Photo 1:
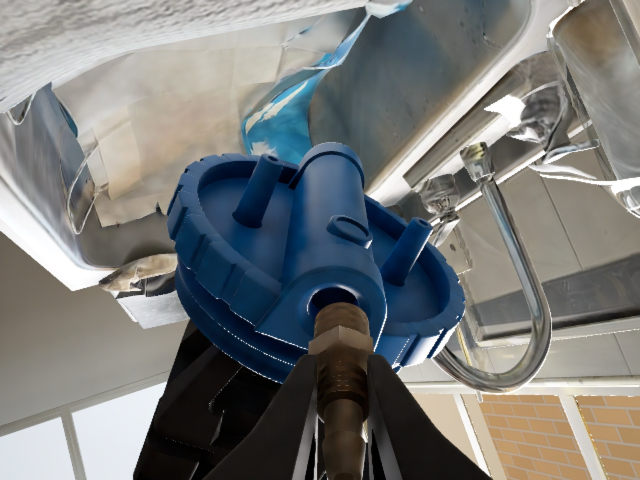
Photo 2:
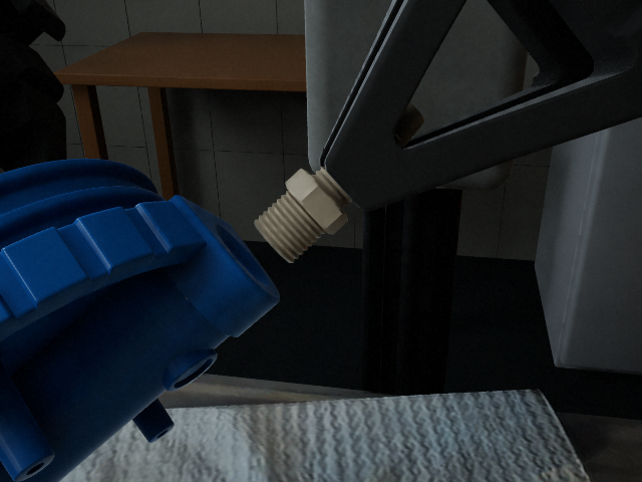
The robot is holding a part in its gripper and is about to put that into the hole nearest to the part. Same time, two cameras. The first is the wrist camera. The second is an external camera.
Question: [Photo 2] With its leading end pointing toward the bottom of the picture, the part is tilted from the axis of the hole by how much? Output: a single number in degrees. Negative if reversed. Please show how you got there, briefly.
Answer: Leading end at (272, 243)
30 mm back along its center line: (368, 154)
If it were straight, that would be at (371, 157)
The difference has a component of 4.2 px toward the top of the picture
At about 4.39 px/mm, that's 4.2 / 4.39 = 1.0 mm
Its tail end leans asin(1.0 / 30) = 2° that way, so its leading end points toward the bottom of the picture
=> 2
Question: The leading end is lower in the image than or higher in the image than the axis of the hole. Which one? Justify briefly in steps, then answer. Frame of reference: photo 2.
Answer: Leading end at (272, 243), hole at (241, 254)
Gap along the axis ≈ 7.3 mm
Pushed straight in, it lands at (248, 263)
Its miss has a component of 10.9 px toward the bottom of the picture
Scale that way ≈ 4.32 px/mm
Offset = 10.9 / 4.32 = 2.5 mm
=> Lower
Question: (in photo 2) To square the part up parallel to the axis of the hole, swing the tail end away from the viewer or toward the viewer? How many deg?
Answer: 1° toward
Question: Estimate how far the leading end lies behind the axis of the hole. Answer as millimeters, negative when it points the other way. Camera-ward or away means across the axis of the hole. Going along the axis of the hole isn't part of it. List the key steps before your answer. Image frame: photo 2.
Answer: Photo 2: leading end at (272, 243), hole at (241, 254)
Photo 1: leading end at (341, 322), hole at (333, 313)
Let g be the gap along the axis, d the offset away from photo 2's camera, and s the offset downward in photo 2
s ≈ 2.5 mm
In photo 2 it looks 7.0 mm out along the axis: 0.99 g + 0.15 d = 7.0
In photo 1 it looks 1.9 mm across the axis (right is positive): -0.99 d + 0.14 s = 1.9
Solving: g = 7.3 mm, d = -1.6 mm
=> -1.6
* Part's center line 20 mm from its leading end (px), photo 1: (342, 380)
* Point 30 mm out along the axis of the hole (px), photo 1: (335, 395)
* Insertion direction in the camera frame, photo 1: [0.01, -0.45, 0.89]
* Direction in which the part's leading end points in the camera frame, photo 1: [0.02, -0.48, 0.88]
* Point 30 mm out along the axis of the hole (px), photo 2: (340, 170)
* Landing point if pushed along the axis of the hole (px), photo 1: (340, 306)
